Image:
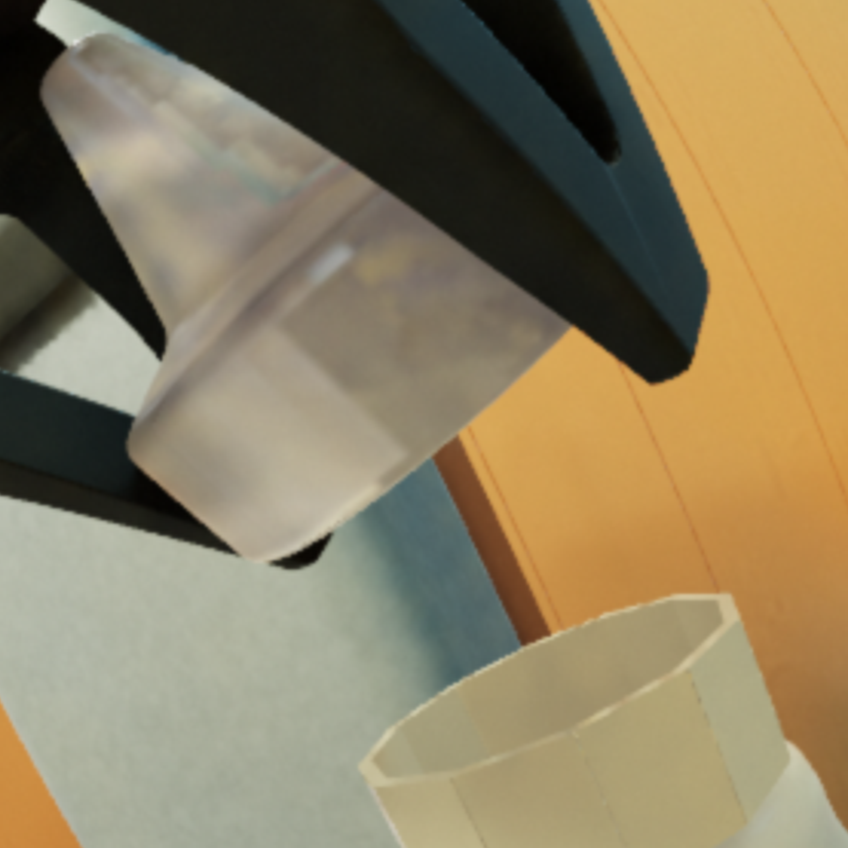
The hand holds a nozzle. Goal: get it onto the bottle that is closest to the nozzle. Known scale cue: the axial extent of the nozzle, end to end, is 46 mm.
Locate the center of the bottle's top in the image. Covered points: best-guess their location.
(545, 678)
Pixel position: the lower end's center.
(427, 396)
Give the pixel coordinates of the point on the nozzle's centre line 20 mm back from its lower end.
(277, 232)
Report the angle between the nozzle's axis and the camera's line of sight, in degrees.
80 degrees
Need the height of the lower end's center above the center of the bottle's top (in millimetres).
28.2 mm
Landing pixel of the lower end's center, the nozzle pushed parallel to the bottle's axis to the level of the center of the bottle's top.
(558, 674)
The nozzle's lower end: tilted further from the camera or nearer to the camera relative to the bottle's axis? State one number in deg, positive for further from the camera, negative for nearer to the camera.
18
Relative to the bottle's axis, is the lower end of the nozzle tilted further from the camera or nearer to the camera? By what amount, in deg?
Further, 18 degrees
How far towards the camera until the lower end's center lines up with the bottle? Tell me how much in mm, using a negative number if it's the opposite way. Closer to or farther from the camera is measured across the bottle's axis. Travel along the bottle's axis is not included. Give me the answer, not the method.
-0.9
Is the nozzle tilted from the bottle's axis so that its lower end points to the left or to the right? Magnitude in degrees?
Right, 15 degrees
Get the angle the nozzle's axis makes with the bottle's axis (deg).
23 degrees
